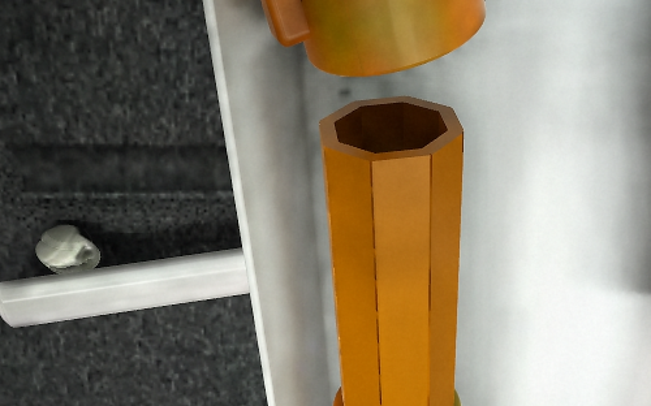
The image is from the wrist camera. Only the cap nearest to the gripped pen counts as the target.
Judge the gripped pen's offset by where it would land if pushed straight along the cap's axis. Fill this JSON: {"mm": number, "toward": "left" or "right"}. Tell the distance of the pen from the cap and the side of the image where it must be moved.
{"mm": 2.3, "toward": "right"}
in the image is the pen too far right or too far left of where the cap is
too far left
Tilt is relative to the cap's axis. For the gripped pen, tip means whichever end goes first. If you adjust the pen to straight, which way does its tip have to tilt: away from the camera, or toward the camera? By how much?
Toward the camera, 2 degrees
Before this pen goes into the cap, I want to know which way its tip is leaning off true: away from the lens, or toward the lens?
Away from the lens
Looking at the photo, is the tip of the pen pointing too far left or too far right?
It's pointing too far right.
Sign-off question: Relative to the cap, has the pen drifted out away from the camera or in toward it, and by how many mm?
In toward the camera, 3.0 mm
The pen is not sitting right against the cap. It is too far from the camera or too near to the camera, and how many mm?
Too near to the camera, by 3.0 mm.
